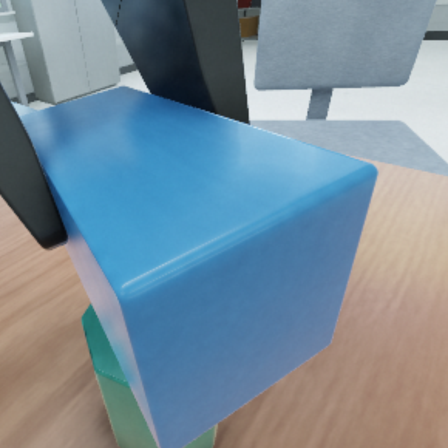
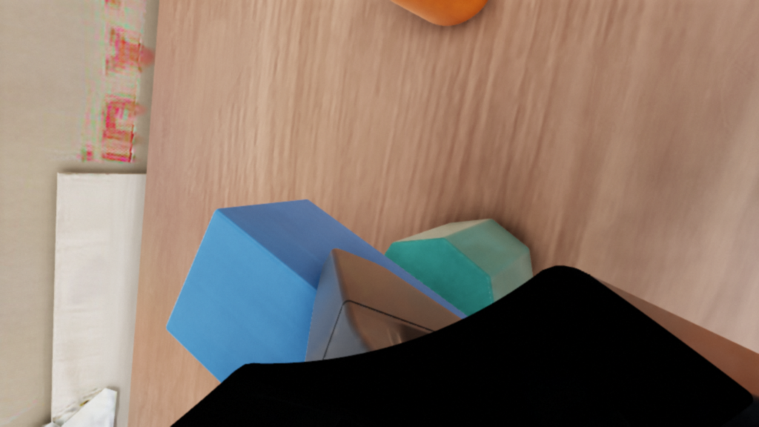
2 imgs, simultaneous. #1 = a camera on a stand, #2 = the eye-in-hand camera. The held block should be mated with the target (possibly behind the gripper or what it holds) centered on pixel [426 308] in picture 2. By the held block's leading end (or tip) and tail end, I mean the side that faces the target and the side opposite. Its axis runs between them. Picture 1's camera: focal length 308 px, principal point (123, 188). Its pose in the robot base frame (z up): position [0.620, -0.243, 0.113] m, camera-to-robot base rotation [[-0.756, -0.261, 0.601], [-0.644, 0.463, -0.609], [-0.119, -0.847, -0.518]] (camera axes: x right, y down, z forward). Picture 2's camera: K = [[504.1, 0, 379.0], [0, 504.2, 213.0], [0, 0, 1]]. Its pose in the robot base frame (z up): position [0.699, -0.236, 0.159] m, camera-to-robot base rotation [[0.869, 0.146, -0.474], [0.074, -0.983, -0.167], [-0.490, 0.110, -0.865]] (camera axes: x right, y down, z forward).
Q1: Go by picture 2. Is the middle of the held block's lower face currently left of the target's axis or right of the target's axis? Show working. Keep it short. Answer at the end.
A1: Leading end at (379, 324), target at (426, 308)
Gap along the axis ≈ 21.1 mm
Pushed straight on, it lands at (420, 299)
Its miss has a component of 6.4 px left
Scale that way ≈ 3.66 px/mm
Offset = 6.4 / 3.66 = 1.7 mm
Answer: left
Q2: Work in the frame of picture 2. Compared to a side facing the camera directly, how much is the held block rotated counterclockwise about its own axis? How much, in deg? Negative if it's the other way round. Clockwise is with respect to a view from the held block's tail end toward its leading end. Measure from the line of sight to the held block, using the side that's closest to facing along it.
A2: 24
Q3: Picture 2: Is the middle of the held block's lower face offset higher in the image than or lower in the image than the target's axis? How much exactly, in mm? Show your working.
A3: Leading end at (379, 324), target at (426, 308)
Gap along the axis ≈ 21.1 mm
Pushed straight on, it lands at (420, 299)
Its miss has a component of 7.7 px up in the image
Scale that way ≈ 3.83 px/mm
Offset = 7.7 / 3.83 = 2.0 mm
Answer: higher, 2.0 mm
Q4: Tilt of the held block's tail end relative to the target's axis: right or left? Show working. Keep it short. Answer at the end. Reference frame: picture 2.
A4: Leading end at (379, 324)
10 mm back along its center line: (357, 338)
If it were straight, that would be at (355, 339)
The difference has a component of 2.3 px right
At about 4.34 px/mm, that's 2.3 / 4.34 = 0.5 mm
Its tail end leans asin(0.5 / 10) = 3° that way, so its leading end points left
Answer: right
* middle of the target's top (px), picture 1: (153, 315)
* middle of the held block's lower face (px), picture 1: (148, 262)
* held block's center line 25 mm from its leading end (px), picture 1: (127, 154)
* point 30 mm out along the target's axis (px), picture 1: (142, 220)
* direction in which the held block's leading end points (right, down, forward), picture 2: [0.44, -0.09, 0.89]
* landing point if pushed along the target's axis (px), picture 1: (155, 324)
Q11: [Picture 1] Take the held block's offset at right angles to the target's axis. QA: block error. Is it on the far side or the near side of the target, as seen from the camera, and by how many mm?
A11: Near side, 2.7 mm
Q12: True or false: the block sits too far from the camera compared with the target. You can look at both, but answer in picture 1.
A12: False
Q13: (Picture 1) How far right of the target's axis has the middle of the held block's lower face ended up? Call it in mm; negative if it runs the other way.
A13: 0.2
